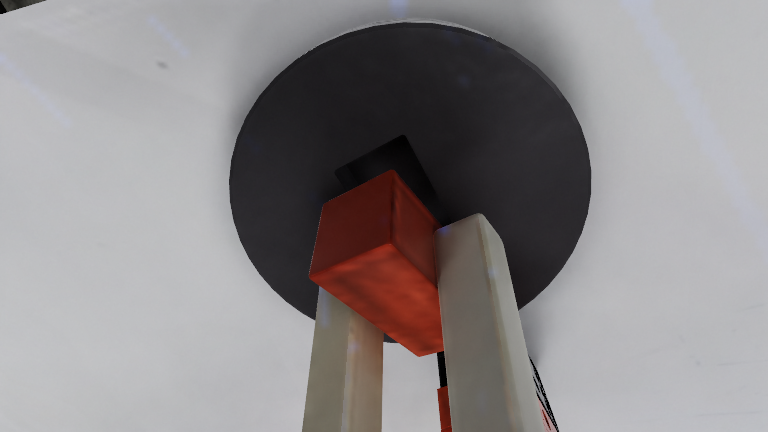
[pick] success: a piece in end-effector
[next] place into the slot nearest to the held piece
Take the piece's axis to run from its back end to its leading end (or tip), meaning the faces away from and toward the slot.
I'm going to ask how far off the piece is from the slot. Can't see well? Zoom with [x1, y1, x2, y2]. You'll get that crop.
[170, 70, 520, 420]
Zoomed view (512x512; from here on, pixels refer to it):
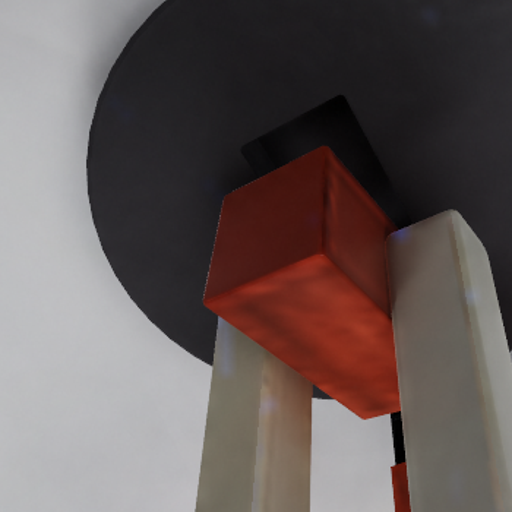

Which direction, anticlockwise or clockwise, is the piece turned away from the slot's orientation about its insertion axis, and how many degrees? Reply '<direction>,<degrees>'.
anticlockwise,5

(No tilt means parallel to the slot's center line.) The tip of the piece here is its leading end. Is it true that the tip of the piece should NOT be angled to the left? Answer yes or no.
no

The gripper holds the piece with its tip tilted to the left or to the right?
The tip is tilted to the right.

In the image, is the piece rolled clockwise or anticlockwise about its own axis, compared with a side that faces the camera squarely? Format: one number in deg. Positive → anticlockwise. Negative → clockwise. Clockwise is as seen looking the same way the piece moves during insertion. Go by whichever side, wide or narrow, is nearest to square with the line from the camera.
32

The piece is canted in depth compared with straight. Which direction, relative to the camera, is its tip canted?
Toward the camera

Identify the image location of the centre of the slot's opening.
(346, 217)

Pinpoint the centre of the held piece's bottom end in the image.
(346, 247)

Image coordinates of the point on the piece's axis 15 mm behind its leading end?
(346, 298)

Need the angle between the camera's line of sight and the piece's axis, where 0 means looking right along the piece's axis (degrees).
50

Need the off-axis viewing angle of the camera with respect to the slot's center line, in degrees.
30

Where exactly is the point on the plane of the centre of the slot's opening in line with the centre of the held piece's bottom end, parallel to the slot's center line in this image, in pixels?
(345, 218)

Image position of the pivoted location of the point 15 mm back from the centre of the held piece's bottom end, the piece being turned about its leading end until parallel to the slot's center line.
(347, 284)
